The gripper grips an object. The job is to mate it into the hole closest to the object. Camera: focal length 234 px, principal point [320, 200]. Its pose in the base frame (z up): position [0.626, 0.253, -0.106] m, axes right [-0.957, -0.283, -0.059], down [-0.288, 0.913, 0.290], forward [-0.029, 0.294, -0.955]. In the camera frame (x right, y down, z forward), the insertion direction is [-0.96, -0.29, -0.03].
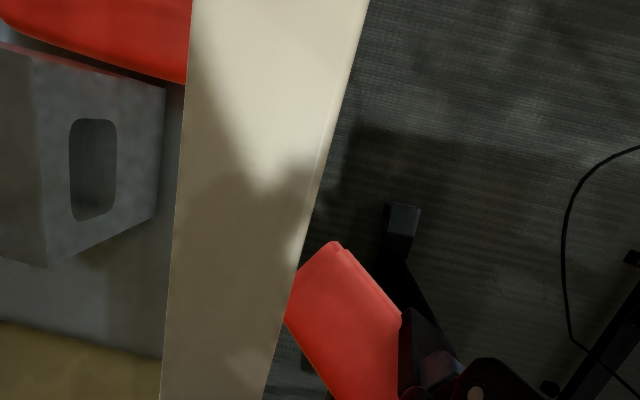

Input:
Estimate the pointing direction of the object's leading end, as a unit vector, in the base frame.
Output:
[0.78, -0.35, -0.52]
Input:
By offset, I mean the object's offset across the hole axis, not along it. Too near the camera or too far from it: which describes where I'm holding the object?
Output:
Too far from it.
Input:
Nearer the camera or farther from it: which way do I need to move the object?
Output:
Nearer the camera.
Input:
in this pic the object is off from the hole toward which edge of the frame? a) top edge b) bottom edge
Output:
b
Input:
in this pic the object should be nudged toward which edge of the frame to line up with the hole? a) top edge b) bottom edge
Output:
a
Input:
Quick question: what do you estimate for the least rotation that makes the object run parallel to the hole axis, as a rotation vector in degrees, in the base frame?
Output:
[0, -32, 21]
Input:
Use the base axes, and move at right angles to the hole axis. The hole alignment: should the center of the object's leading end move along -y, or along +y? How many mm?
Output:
20.8 mm -y
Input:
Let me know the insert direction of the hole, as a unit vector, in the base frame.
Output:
[1.00, 0.00, 0.00]
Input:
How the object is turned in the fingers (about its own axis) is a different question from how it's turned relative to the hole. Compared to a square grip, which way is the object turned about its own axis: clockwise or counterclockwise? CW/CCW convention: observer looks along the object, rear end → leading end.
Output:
clockwise
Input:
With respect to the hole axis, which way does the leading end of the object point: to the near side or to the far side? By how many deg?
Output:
20° to the far side
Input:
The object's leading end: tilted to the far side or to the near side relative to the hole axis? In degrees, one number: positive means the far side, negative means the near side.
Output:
+20
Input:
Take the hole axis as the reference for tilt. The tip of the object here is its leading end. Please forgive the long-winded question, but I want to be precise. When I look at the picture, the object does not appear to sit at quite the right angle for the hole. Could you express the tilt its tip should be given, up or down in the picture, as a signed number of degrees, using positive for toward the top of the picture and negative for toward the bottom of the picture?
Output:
-34°
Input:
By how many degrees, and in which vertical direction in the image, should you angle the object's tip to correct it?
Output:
34° down
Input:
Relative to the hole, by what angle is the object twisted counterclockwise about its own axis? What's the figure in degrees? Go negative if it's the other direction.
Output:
-14
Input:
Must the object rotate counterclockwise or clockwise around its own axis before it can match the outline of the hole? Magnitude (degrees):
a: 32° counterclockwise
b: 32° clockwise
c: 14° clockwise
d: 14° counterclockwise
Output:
d
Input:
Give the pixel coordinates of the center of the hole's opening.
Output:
[95, 171]
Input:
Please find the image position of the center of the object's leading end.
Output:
[304, 268]
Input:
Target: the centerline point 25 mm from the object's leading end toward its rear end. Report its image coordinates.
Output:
[337, 312]
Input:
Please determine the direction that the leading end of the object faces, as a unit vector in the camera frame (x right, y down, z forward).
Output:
[-0.62, -0.69, 0.37]
